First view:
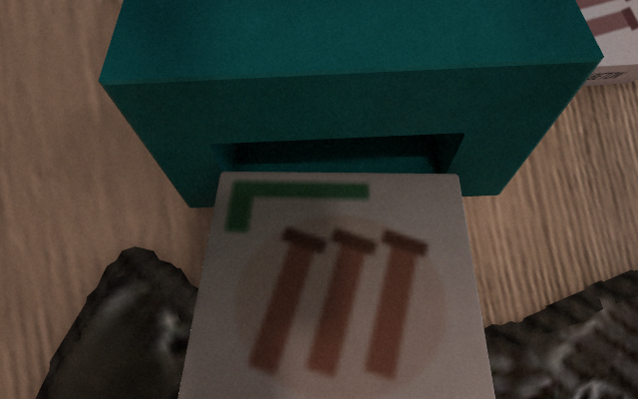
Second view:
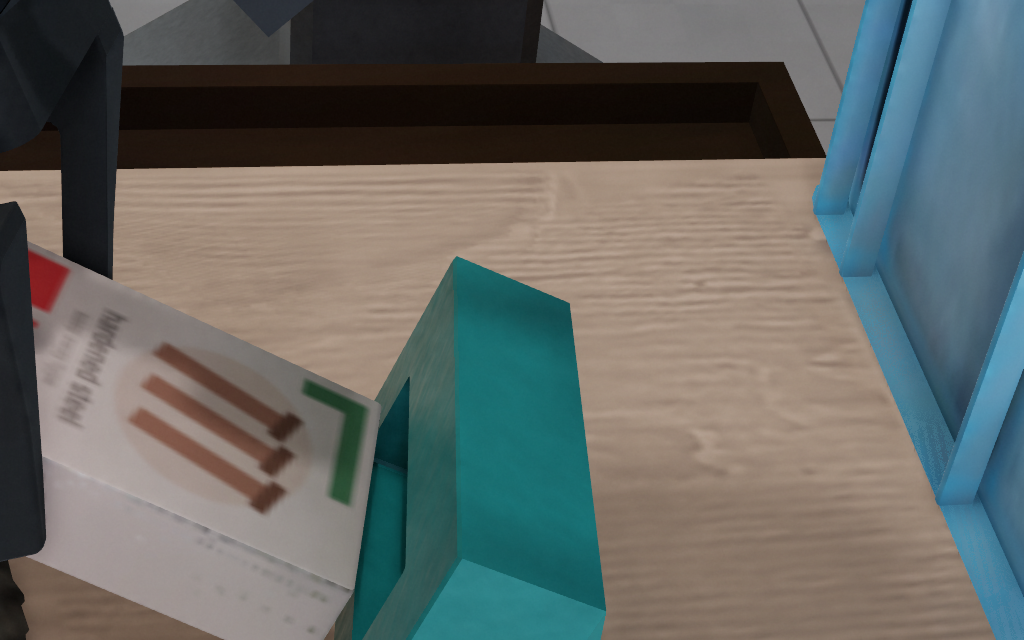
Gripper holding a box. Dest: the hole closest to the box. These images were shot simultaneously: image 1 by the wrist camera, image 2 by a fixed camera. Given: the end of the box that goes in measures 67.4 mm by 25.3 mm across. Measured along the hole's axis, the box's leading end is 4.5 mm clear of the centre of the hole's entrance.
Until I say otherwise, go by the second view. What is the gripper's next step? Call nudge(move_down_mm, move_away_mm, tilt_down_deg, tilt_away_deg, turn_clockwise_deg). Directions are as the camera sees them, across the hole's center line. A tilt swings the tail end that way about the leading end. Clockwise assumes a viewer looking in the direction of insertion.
nudge(-7.2, -5.3, 3, -2, 0)

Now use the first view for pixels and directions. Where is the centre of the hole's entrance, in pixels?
(336, 165)

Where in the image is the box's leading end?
(337, 193)

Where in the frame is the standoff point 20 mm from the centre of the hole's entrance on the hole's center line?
(340, 227)

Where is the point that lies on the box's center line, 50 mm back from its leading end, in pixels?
(335, 368)

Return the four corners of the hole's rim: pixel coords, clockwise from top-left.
(208, 144), (465, 132), (442, 182), (231, 191)

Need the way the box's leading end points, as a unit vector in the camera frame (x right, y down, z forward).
[0.03, -0.87, 0.48]

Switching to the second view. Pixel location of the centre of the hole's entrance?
(382, 508)

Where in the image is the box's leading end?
(345, 531)

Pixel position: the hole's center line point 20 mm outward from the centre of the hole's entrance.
(295, 476)

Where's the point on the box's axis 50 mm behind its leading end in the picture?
(130, 439)

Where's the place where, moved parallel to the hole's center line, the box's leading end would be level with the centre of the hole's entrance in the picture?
(364, 537)

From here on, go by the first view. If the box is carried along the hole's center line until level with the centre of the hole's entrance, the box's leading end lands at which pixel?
(336, 180)

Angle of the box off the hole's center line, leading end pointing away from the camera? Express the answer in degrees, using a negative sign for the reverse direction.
+1

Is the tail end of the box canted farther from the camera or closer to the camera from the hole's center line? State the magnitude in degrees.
closer, 1°
